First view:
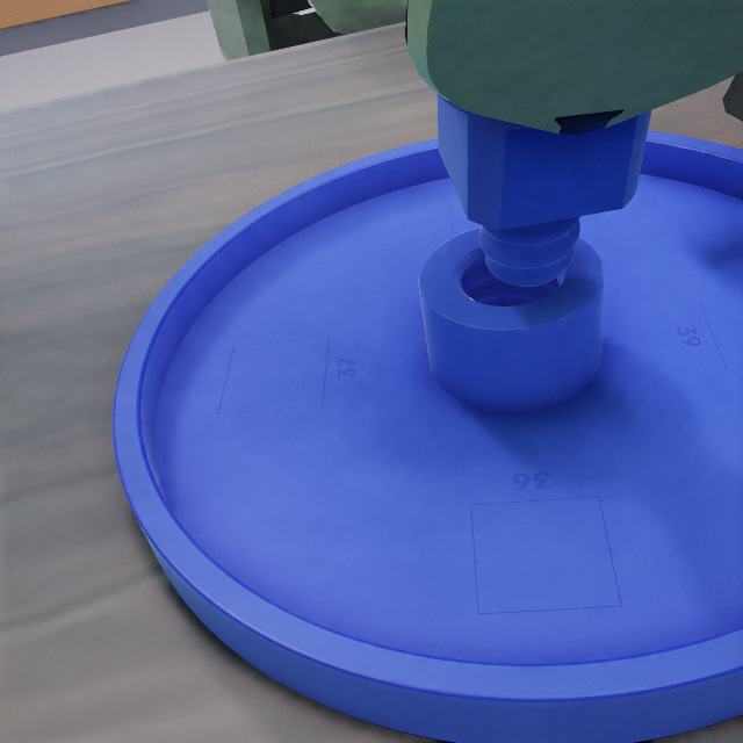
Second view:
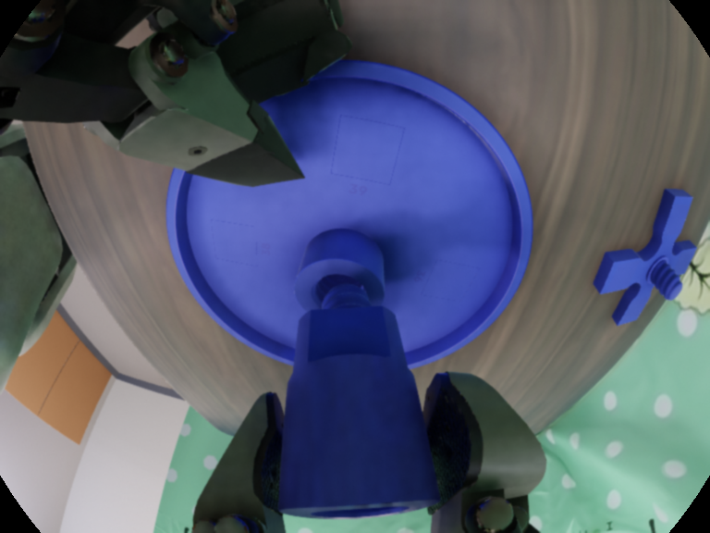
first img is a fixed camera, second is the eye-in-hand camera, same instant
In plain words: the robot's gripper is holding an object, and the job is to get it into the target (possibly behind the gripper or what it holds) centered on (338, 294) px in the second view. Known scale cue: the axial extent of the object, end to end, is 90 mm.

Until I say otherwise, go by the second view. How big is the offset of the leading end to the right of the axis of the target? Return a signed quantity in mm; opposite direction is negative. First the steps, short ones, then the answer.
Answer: Leading end at [345, 297], target at [338, 294]
Gap along the axis ≈ 3.8 mm
Pushed straight in, it lands at [346, 291]
Its miss has a component of 7.2 px to the right
Scale that way ≈ 2.12 px/mm
Offset = 7.2 / 2.12 = 3.4 mm
=> 3.4
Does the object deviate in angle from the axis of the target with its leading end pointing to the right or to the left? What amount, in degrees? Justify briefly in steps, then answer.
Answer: Leading end at [345, 297]
50 mm back along its center line: [351, 394]
If it were straight, that would be at [335, 398]
The difference has a component of 15.6 px to the right
At about 2.95 px/mm, that's 15.6 / 2.95 = 5.3 mm
Its rear end leans asin(5.3 / 50) = 6° that way, so its leading end points to the left
=> Left, 6°
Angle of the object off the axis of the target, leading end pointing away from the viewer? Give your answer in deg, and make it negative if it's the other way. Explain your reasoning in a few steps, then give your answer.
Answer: Leading end at [345, 297]
50 mm back along its center line: [351, 394]
If it were straight, that would be at [335, 398]
The difference has a component of 4.7 px toward the viewer
At about 1.21 px/mm, that's 4.7 / 1.21 = 3.9 mm
Its rear end leans asin(3.9 / 50) = 4° that way, so its leading end points away from the viewer
=> 4
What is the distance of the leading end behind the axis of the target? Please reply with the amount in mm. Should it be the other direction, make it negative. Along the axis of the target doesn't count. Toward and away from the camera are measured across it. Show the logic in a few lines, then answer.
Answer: The second view: leading end at [345, 297], target at [338, 294]
The first view: leading end at [524, 265], target at [510, 271]
Let g be the gap along the axis, d the offset away from the second view's camera, and s the offset to the right in the second view
s ≈ 3.4 mm
In the second view it looks 0.6 mm out along the axis: 0.7 g + 0.71 d - 0.01 s = 0.6
In the first view it looks 3.2 mm across the axis (right is positive): -0.99 d + 0.12 s = 3.2
Solving: g = 3.8 mm, d = -2.8 mm
=> -2.8
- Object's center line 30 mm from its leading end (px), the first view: [533, 154]
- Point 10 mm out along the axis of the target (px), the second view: [336, 310]
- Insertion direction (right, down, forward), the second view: [0.05, -0.62, 0.78]
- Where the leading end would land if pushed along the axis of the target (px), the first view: [525, 278]
